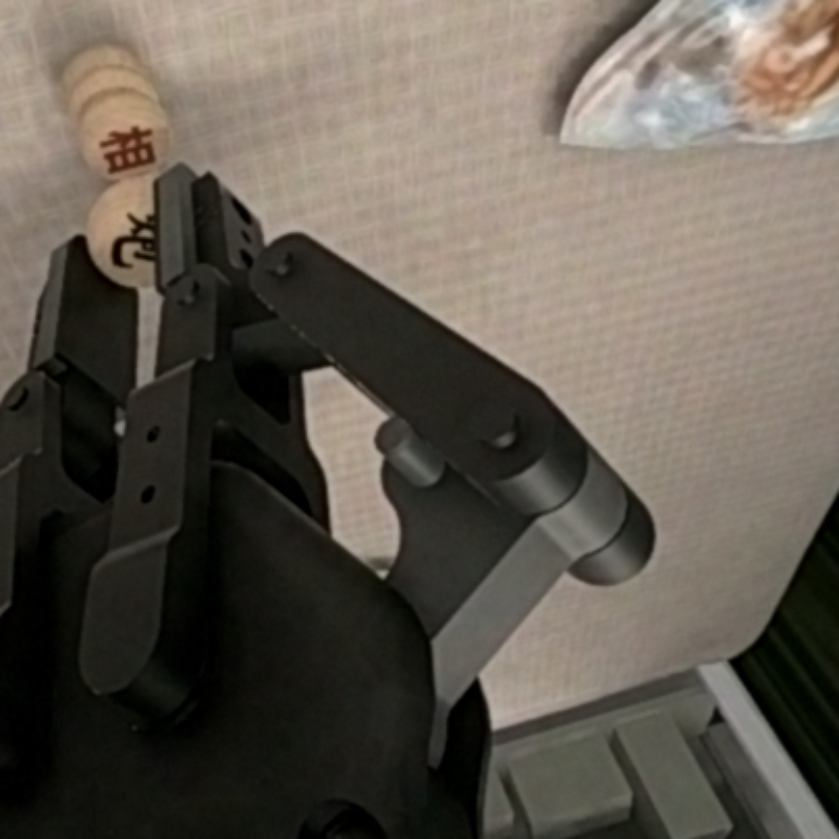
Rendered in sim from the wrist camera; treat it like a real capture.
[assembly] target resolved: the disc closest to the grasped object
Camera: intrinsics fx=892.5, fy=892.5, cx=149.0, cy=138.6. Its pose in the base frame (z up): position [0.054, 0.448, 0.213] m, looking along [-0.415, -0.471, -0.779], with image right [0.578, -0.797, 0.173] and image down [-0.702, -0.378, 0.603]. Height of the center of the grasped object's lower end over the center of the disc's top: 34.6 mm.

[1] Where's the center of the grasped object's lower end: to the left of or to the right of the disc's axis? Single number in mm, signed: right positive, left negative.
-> -0.2
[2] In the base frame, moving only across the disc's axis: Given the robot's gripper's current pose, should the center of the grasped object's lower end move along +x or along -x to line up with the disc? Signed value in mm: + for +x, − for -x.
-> -4.7
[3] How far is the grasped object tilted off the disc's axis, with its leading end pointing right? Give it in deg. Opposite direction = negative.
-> +12
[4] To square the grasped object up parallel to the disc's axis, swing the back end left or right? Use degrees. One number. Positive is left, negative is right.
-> -12
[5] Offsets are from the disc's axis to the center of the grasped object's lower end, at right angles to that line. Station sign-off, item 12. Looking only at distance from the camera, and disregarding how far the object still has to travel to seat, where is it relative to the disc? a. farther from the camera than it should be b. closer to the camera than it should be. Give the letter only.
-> b
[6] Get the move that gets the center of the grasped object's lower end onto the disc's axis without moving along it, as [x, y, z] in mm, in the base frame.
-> [-4.7, -5.3, 0.0]
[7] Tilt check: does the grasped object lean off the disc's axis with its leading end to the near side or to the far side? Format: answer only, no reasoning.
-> far side
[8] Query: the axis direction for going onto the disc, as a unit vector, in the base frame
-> [0.00, 0.00, -1.00]
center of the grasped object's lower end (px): (145, 219)
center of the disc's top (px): (128, 148)
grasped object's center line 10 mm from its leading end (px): (141, 244)
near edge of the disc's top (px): (119, 113)
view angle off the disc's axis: 39 degrees
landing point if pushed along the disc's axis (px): (122, 127)
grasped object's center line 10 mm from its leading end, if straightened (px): (153, 250)
